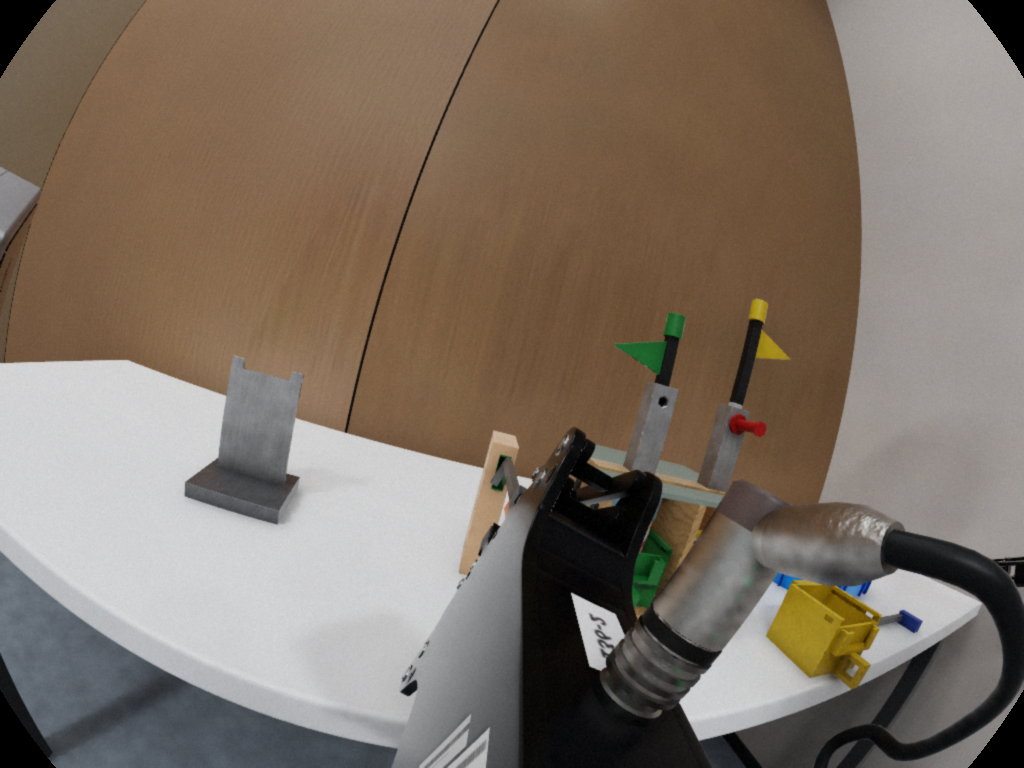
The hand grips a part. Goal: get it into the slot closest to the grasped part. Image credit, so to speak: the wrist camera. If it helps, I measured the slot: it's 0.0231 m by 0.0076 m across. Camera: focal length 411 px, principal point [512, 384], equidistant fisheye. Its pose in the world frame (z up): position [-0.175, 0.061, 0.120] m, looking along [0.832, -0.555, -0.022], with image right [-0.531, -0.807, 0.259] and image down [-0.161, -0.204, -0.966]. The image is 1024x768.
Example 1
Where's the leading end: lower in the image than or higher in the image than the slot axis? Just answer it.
higher
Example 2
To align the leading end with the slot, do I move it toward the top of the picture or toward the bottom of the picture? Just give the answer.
down
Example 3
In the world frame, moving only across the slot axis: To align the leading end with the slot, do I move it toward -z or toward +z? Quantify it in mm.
-z, 2 mm
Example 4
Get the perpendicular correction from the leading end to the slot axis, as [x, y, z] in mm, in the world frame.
[-0.3, -0.5, -2.2]
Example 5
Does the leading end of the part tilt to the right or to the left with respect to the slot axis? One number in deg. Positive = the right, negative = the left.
-1
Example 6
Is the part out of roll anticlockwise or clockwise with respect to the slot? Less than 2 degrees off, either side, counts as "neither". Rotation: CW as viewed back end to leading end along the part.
clockwise
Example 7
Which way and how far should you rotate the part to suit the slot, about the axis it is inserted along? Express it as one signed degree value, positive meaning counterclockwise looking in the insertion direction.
+18°
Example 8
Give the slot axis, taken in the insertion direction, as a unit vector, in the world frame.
[0.86, -0.51, 0.00]
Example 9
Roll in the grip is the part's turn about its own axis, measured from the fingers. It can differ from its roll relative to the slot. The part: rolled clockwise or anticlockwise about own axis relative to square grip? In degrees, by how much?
0 degrees
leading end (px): [501, 470]
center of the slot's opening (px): [501, 473]
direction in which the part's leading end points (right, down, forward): [-0.06, -0.03, 1.00]
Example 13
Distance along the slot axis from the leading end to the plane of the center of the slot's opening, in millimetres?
Can't tell exactly when looking along the axis: about 0 to 22 mm. A look from the side would help.
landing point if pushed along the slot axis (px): [501, 470]
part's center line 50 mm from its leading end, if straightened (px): [502, 492]
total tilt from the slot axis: 1 degree
